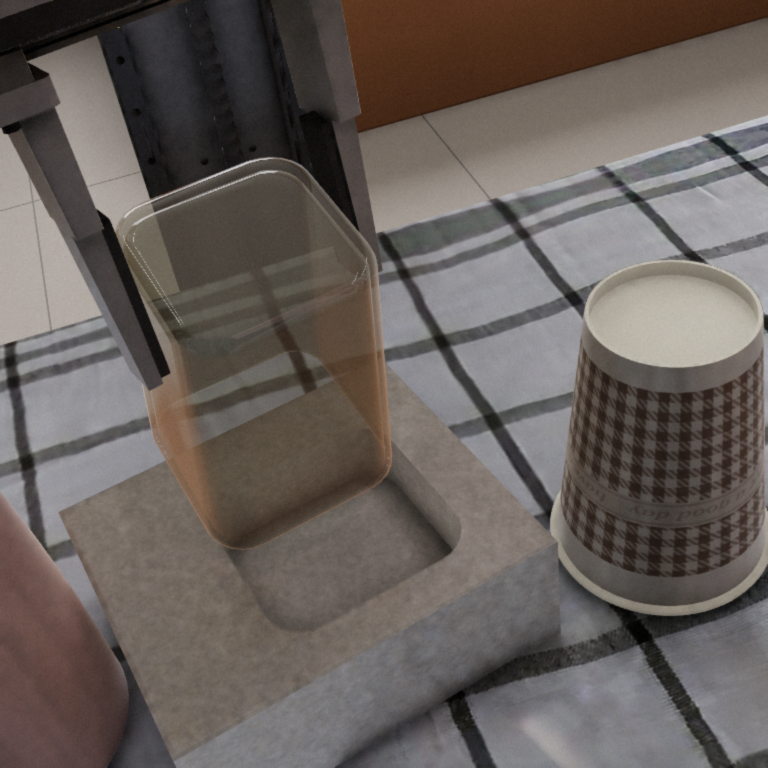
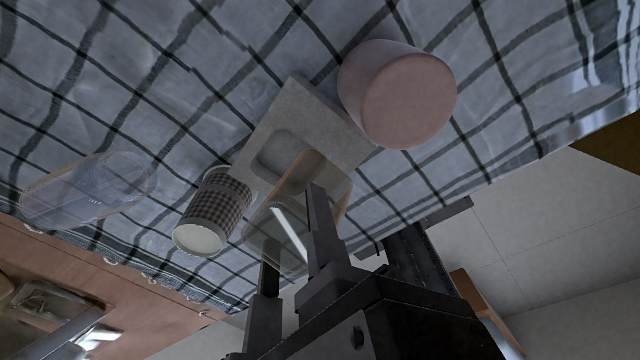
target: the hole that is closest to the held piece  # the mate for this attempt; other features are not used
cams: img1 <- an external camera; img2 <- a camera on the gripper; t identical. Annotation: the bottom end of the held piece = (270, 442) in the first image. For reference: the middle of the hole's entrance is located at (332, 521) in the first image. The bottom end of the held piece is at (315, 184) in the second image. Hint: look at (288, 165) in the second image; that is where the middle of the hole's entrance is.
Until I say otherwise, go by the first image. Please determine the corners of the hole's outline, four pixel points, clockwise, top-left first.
(196, 504), (371, 417), (478, 538), (284, 647)
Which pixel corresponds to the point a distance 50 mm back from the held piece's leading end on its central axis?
(257, 345)
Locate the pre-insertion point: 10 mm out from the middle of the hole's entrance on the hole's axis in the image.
(326, 499)
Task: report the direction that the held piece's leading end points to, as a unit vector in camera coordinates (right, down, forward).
[-0.01, 0.60, 0.80]
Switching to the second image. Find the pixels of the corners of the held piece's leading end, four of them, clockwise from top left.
(309, 142), (358, 183), (319, 220), (275, 185)
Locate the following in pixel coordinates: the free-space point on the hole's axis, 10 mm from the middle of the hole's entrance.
(287, 169)
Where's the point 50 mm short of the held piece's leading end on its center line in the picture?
(301, 209)
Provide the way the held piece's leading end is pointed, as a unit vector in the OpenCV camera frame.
[0.20, -0.41, 0.89]
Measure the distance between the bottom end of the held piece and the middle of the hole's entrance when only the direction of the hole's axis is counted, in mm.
10 mm
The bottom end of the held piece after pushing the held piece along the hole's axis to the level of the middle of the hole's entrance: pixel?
(315, 179)
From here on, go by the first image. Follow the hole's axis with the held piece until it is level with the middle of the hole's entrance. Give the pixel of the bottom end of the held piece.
(276, 462)
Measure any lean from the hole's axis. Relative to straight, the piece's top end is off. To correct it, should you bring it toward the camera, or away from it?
away
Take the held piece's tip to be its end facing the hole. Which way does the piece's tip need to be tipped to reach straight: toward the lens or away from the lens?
Toward the lens, by 13°.
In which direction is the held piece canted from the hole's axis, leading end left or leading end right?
left
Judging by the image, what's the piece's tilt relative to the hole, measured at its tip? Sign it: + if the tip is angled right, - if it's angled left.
-5°
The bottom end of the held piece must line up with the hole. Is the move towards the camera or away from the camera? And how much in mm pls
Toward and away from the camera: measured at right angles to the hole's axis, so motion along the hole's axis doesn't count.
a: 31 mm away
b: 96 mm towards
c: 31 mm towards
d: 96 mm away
c
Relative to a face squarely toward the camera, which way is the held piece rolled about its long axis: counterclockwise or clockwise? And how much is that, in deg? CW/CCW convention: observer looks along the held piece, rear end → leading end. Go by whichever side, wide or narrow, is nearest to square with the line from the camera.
counterclockwise, 21 degrees
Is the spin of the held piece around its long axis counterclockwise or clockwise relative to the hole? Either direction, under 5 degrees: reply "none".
none
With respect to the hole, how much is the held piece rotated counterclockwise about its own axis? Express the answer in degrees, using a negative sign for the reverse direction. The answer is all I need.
+1
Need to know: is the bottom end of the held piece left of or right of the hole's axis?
left
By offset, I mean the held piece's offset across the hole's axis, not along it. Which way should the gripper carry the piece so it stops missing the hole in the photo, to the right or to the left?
It should carry it to the right.
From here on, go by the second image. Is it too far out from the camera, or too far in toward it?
Too far out from the camera, 13 mm.
